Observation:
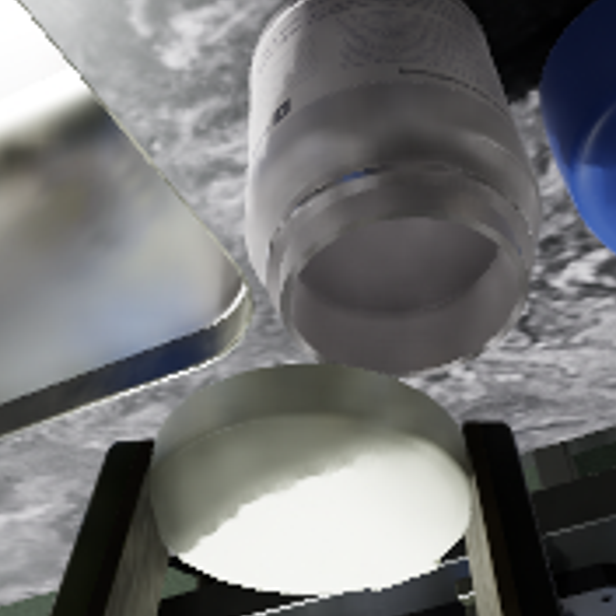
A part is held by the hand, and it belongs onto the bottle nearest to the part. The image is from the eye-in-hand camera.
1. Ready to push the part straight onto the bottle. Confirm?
No. Tilt the part's back end 2° farther from the camera, pivoting on its leading end. Shift the part 15.4 mm right and 9.1 mm closer to the camera. Then slide it straight on.
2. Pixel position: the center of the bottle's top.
(404, 303)
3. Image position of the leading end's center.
(310, 464)
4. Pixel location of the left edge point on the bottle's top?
(279, 313)
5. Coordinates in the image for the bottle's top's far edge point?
(406, 379)
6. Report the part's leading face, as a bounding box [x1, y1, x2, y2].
[152, 361, 467, 546]
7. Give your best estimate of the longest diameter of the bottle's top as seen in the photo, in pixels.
252
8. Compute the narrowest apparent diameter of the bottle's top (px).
167
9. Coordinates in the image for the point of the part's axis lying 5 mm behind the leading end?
(309, 497)
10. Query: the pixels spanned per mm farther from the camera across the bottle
4.5
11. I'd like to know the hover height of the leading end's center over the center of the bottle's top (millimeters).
20.0
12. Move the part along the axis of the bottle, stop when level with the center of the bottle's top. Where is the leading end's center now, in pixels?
(307, 350)
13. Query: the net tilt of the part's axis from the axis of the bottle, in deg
3
